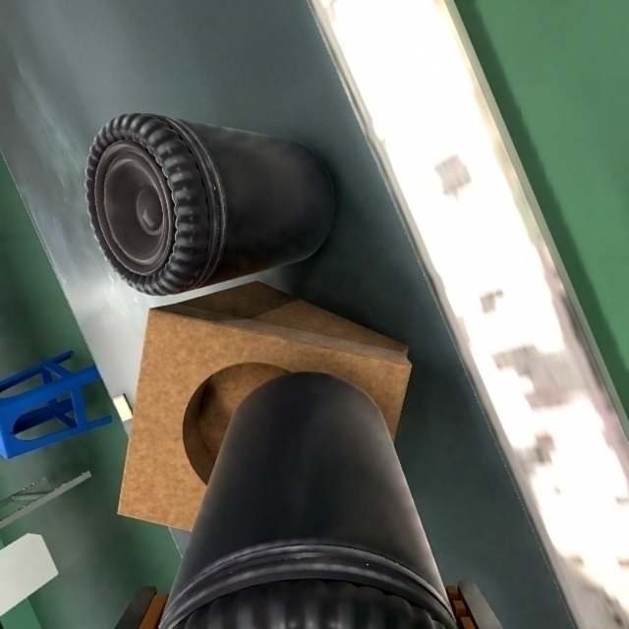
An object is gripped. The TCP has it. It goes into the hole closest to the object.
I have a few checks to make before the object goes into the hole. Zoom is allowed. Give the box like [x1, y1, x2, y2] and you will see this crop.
[130, 239, 520, 629]
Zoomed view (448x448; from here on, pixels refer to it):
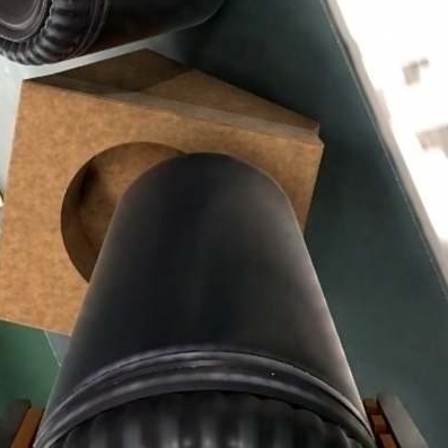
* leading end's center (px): x=204, y=228
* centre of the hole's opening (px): x=144, y=225
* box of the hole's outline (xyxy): [60, 141, 230, 306]
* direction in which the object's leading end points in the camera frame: [-0.02, -0.31, 0.95]
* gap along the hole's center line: 9 mm
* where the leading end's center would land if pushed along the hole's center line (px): x=206, y=218
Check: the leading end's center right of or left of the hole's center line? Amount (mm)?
right, 20 mm
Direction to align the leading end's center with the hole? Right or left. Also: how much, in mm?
left, 20 mm
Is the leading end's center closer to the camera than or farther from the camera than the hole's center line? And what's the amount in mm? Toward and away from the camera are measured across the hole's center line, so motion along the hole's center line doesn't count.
closer, 10 mm
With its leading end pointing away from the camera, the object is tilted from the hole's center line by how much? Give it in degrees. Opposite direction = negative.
-9.8
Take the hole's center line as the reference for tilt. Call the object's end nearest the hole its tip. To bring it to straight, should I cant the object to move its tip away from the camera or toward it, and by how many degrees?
Tip away from the camera, 9.8°
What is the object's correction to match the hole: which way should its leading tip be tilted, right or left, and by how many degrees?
Right, 8.2 degrees
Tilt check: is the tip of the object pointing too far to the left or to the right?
left
